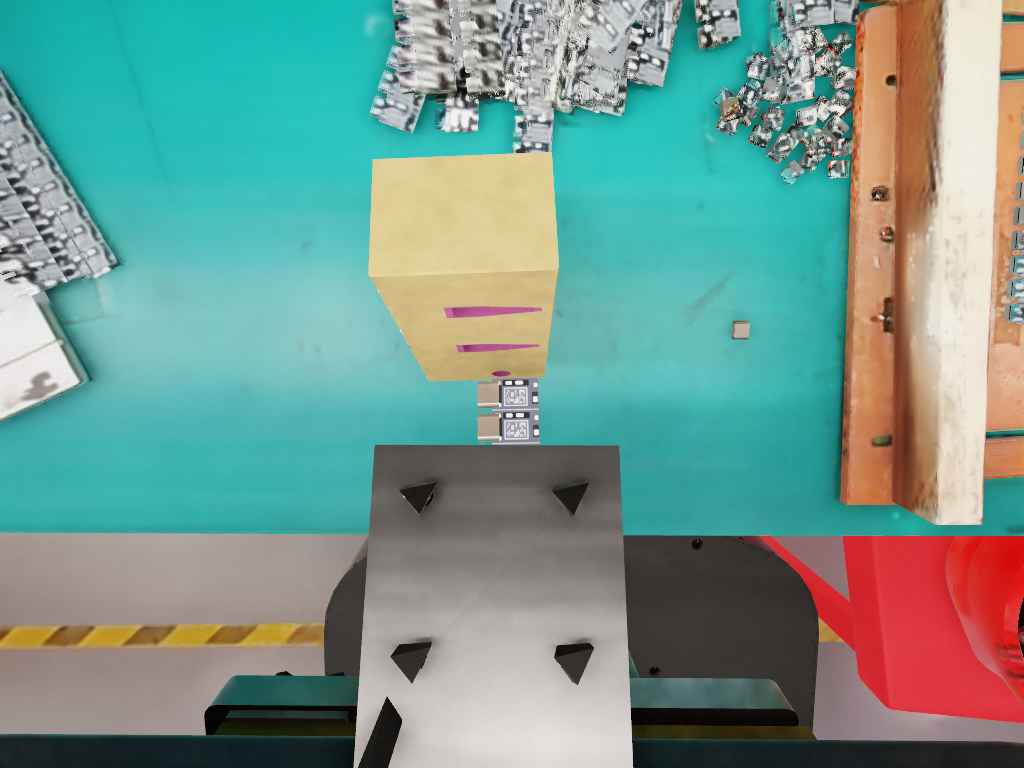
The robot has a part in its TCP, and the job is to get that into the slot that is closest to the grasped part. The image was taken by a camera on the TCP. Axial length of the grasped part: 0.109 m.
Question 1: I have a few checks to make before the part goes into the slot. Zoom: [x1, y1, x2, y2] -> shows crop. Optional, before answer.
[440, 300, 590, 450]
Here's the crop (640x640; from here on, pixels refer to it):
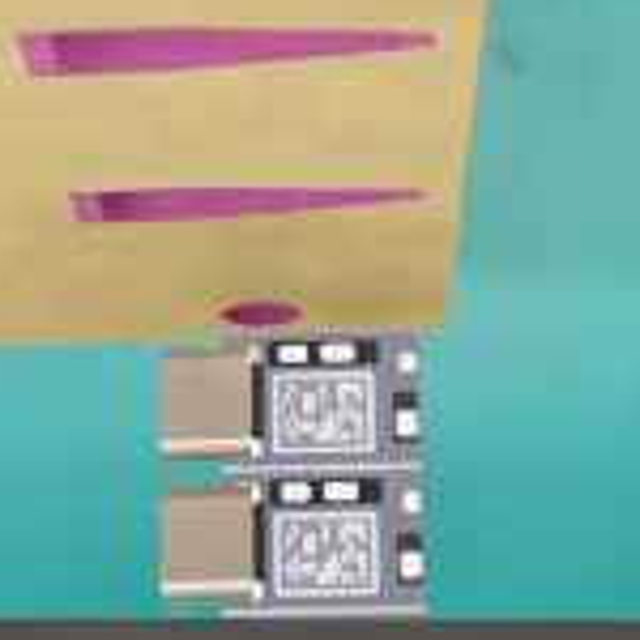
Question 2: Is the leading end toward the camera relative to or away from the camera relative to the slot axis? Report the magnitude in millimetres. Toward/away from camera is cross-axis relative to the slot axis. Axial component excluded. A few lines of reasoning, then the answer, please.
Leading end at [289, 333], slot at [247, 201]
Gap along the axis ≈ 11.5 mm
Pushed straight in, it lands at [284, 192]
Its miss has a component of 7.7 px toward the camera
Scale that way ≈ 4.34 px/mm
Offset = 7.7 / 4.34 = 1.8 mm
So: Toward, 1.8 mm
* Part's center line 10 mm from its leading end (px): [293, 459]
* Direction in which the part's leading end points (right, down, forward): [-0.03, -0.96, 0.28]
